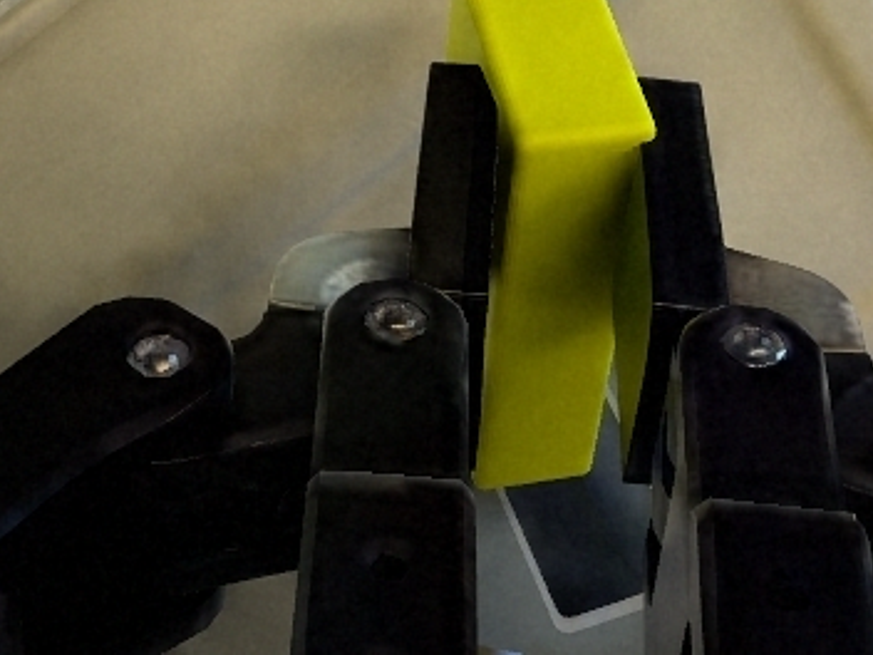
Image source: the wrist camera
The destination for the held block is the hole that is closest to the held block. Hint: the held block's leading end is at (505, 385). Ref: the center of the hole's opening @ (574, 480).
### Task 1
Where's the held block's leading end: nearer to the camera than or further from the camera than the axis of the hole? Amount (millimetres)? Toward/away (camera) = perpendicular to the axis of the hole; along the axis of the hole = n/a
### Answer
10 mm further

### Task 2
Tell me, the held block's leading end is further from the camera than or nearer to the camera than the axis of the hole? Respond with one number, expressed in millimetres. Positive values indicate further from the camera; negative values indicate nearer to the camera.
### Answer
10

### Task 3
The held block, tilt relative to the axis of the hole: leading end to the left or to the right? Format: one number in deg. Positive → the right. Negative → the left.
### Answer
0

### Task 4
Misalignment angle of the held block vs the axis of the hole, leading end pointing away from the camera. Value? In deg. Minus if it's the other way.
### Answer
-4

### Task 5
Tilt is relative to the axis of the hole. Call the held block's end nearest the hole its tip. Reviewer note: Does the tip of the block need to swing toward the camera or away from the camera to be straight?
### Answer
The tip needs to swing 4° away from the camera.

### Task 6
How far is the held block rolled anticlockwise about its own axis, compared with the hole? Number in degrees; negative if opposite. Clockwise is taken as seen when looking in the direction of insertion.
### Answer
-9

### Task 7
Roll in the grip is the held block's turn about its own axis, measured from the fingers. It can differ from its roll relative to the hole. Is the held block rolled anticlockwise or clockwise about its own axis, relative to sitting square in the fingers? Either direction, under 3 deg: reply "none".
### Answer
anticlockwise

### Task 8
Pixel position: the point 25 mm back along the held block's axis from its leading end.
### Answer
(523, 250)

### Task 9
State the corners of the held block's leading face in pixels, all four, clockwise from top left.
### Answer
(424, 299), (532, 284), (592, 478), (474, 496)

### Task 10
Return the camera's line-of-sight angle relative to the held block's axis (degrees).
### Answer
37

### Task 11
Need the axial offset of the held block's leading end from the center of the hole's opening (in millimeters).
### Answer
2

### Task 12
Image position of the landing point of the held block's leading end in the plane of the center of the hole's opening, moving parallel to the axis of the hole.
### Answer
(504, 395)
